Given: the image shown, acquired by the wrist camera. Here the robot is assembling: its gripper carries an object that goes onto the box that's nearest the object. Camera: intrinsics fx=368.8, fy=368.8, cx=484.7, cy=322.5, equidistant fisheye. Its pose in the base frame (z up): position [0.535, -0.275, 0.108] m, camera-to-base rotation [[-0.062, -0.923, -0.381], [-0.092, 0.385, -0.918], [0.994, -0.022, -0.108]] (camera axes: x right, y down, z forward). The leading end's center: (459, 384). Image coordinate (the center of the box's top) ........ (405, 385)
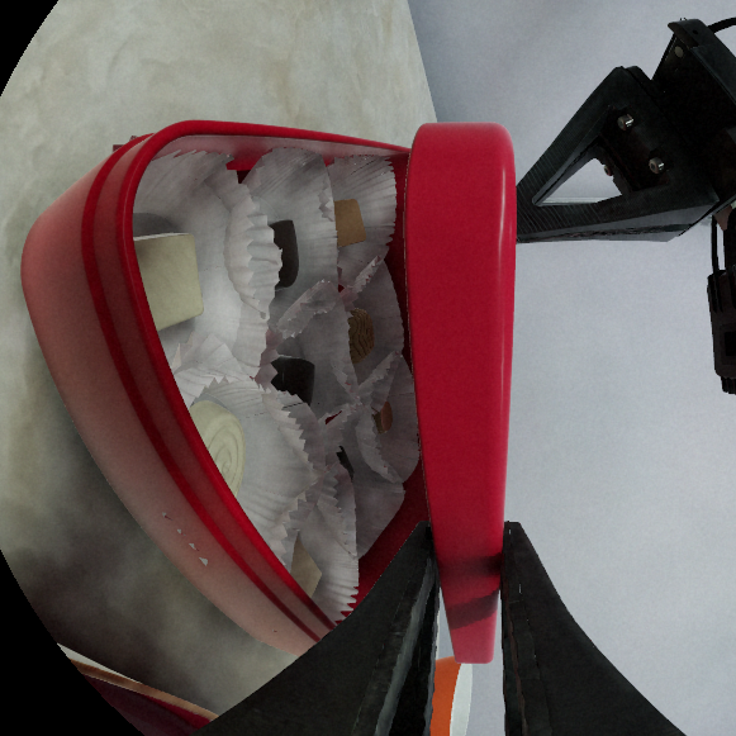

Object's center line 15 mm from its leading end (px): (493, 384)
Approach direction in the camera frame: [-0.99, 0.02, 0.11]
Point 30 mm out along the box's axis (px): (482, 386)
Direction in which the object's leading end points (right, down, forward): [-1.00, -0.01, 0.00]
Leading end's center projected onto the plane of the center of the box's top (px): (421, 383)
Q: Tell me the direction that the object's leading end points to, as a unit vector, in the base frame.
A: [0.07, 0.09, -0.99]
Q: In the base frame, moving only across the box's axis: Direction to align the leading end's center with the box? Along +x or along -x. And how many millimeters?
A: +x, 11.0 mm
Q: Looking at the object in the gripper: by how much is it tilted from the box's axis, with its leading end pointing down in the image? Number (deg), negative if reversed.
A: 0
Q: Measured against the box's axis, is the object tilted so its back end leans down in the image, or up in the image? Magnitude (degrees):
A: 0°
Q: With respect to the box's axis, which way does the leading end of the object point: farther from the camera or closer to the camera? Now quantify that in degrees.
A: Closer, 7°
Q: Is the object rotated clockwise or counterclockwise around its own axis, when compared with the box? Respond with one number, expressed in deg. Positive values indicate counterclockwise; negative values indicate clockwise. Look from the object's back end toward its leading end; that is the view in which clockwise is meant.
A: -2
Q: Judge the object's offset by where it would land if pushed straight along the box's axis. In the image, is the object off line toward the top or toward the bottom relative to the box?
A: Toward the top
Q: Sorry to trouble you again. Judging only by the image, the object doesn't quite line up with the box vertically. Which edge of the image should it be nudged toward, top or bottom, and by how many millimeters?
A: Bottom, 0.8 mm
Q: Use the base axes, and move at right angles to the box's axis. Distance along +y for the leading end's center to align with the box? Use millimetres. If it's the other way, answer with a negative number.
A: 18.9
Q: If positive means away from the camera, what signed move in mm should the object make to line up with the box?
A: -21.8 mm
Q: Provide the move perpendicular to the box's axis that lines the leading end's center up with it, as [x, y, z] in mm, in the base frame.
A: [11.0, 18.9, 0.0]
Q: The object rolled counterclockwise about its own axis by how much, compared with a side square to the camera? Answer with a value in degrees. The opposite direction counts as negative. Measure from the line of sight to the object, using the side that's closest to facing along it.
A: 30
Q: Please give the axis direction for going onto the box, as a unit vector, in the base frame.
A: [0.00, 0.00, -1.00]
